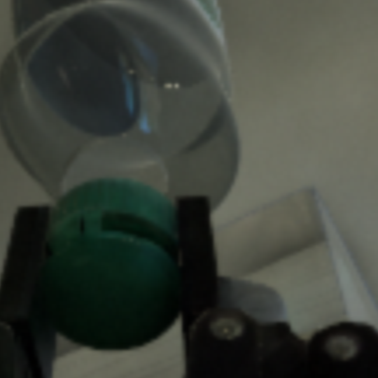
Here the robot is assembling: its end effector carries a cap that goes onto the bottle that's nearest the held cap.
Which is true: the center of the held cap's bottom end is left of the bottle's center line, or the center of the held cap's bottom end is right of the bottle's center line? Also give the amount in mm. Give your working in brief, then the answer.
Leading end at (114, 237), bottle at (115, 182)
Gap along the axis ≈ 13.7 mm
Pushed straight on, it lands at (116, 203)
Its miss has a component of 2.4 px right
Scale that way ≈ 4.47 px/mm
Offset = 2.4 / 4.47 = 0.5 mm
=> 0.5 mm right
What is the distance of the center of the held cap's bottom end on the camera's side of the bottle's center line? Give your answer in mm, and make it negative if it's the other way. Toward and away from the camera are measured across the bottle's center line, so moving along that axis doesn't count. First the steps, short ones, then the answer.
Leading end at (114, 237), bottle at (115, 182)
Gap along the axis ≈ 13.7 mm
Pushed straight on, it lands at (116, 203)
Its miss has a component of 21.2 px away from the camera
Scale that way ≈ 3.85 px/mm
Offset = 21.2 / 3.85 = 5.5 mm
=> -5.5
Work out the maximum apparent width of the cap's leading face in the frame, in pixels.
140
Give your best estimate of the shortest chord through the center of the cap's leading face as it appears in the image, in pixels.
115
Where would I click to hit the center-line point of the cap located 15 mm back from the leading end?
(111, 280)
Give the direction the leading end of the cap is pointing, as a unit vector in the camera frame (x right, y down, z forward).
[0.06, -0.55, 0.83]
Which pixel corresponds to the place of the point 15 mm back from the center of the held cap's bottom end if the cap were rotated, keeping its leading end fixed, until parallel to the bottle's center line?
(112, 279)
